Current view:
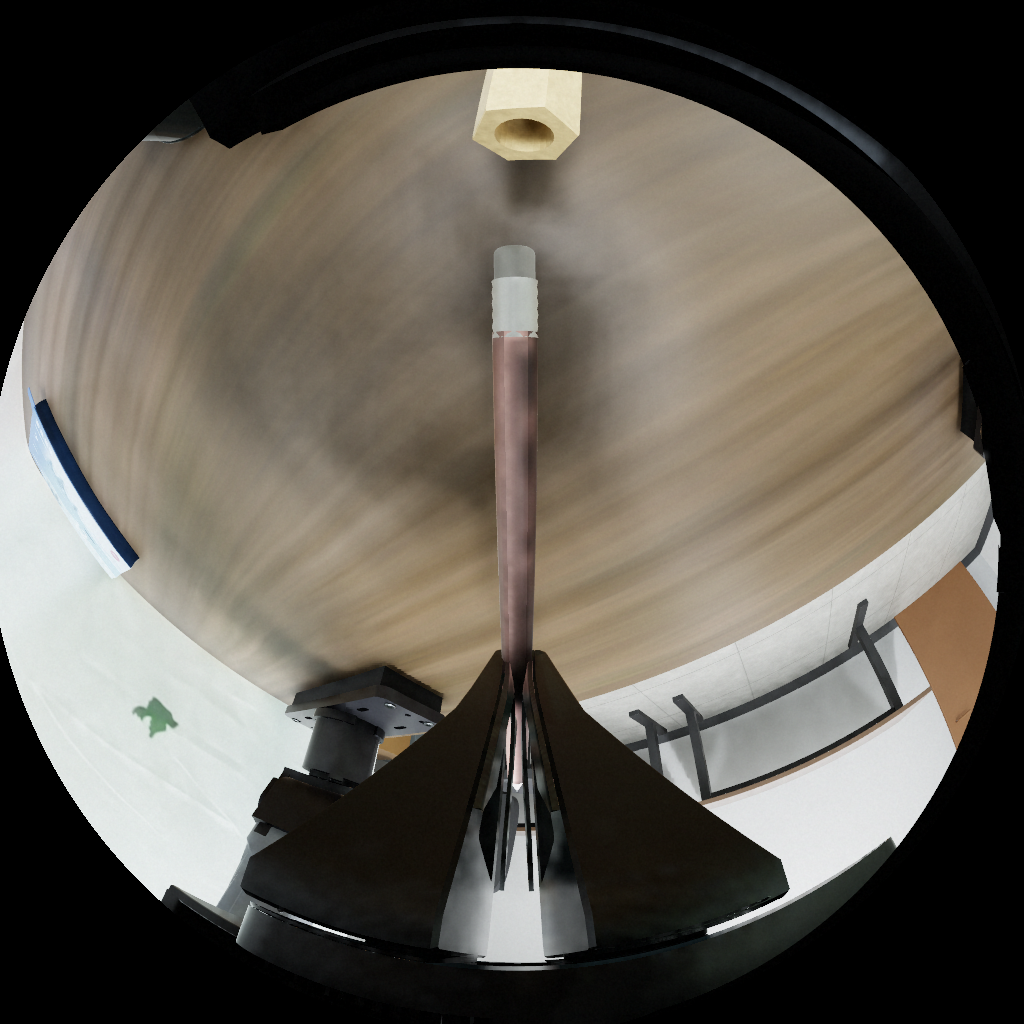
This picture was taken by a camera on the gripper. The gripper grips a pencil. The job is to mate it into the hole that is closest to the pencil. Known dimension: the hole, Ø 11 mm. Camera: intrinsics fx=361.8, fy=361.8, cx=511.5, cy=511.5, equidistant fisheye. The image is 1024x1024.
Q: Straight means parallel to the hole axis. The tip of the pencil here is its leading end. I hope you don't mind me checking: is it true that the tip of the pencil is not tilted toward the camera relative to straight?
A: No

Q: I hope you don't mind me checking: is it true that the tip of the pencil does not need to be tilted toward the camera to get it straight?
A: Yes

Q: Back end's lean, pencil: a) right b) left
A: a

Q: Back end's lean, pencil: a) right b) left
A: a
